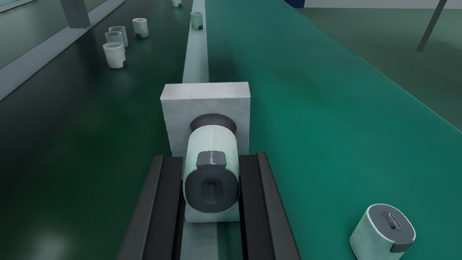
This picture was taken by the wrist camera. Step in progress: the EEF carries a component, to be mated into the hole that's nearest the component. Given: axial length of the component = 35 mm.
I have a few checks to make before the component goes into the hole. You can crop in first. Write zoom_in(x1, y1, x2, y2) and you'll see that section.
zoom_in(120, 50, 290, 220)
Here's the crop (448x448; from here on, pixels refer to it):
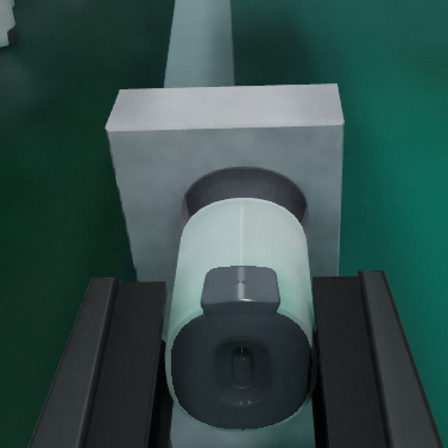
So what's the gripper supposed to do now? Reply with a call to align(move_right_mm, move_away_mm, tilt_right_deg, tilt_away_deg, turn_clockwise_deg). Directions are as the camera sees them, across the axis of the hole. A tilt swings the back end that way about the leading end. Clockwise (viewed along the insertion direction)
align(-0.1, -3.9, -1, 8, 0)
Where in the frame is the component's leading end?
[244, 259]
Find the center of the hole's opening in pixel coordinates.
[245, 225]
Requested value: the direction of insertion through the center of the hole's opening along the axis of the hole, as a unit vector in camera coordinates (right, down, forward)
[-0.03, -0.60, 0.80]
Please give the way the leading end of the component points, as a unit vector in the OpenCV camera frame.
[-0.05, -0.48, 0.88]
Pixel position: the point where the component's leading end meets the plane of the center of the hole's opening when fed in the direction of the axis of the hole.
[244, 239]
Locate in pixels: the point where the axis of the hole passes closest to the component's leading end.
[244, 245]
